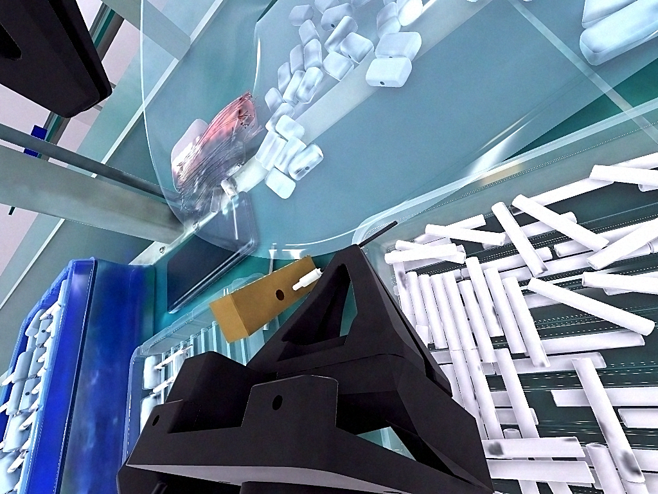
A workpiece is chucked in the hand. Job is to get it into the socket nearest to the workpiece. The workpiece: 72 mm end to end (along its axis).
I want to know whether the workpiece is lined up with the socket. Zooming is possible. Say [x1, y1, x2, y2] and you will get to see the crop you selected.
[240, 230, 340, 330]
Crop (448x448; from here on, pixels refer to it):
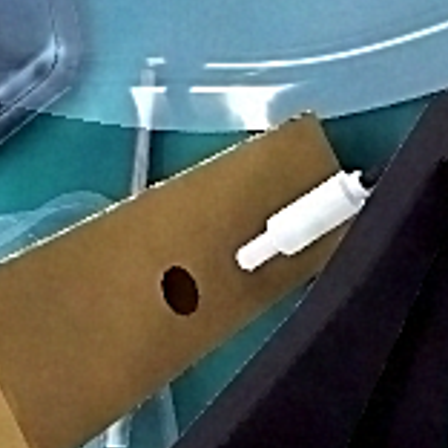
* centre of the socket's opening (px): [180, 290]
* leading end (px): [242, 261]
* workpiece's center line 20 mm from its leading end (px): [358, 186]
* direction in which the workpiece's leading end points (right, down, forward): [-0.79, 0.53, 0.30]
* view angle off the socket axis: 48 degrees
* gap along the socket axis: 6.9 mm
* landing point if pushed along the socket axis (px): [206, 276]
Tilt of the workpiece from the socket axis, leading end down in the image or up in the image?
down
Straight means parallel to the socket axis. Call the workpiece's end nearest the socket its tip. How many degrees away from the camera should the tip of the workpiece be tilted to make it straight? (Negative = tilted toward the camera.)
10°
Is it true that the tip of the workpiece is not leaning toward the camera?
No
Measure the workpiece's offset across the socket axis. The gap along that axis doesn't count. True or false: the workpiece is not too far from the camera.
False
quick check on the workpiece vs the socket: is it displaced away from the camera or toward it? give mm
away from the camera, 5.9 mm
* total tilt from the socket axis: 14 degrees
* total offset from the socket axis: 5.9 mm
